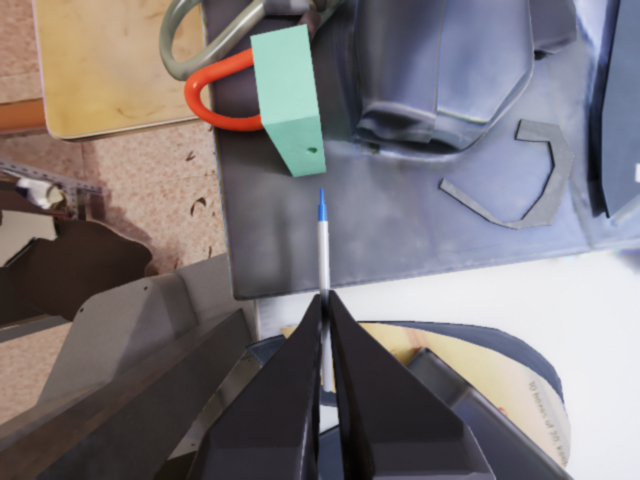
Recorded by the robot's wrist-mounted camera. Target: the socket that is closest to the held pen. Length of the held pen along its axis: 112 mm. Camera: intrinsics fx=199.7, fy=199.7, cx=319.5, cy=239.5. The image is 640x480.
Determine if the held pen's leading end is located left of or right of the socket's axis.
Right
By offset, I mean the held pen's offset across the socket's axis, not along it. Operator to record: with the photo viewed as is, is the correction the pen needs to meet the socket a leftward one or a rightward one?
Leftward
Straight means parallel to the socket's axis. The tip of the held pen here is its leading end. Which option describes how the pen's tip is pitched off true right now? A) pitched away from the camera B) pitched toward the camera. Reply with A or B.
B
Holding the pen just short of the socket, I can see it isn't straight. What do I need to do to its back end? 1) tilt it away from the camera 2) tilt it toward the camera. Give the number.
2
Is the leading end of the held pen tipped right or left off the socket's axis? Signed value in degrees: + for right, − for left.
+6
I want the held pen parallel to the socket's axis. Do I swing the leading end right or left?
Left
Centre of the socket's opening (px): [310, 150]
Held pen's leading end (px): [321, 188]
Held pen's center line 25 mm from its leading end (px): [322, 234]
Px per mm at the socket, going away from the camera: 0.9
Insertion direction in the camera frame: [-0.14, -0.99, 0.04]
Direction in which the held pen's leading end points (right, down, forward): [-0.03, -1.00, -0.04]
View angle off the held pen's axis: 78°
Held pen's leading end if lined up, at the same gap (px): [316, 189]
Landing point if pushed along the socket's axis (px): [316, 149]
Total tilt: 8°
